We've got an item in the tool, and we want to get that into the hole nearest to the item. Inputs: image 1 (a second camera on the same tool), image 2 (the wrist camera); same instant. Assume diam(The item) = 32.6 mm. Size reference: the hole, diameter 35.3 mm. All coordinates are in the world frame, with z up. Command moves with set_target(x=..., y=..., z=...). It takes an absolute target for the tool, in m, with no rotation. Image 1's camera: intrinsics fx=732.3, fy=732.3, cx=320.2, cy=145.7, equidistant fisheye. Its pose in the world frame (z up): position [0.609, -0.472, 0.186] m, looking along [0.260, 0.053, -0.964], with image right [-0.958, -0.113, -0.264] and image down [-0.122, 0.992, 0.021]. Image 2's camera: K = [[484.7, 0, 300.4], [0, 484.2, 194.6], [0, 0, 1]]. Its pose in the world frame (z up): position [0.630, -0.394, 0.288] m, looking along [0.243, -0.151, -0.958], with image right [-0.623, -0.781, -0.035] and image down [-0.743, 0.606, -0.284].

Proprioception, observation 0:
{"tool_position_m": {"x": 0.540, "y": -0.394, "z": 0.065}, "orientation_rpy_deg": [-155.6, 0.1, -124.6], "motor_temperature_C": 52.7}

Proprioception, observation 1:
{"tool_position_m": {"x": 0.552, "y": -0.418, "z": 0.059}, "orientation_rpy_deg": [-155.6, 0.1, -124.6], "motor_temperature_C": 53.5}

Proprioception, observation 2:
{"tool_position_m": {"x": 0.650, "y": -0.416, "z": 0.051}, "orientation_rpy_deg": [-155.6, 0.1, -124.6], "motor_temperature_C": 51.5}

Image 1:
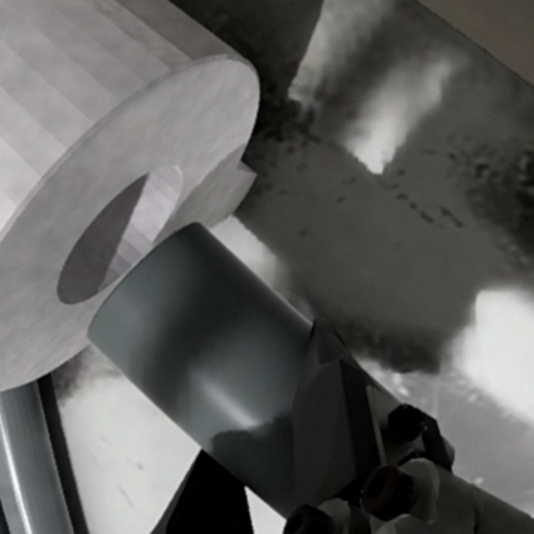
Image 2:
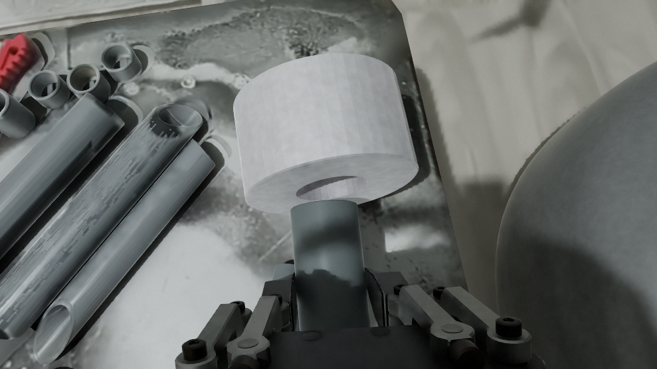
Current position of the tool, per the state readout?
{"x": 0.650, "y": -0.416, "z": 0.051}

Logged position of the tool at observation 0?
{"x": 0.540, "y": -0.394, "z": 0.065}
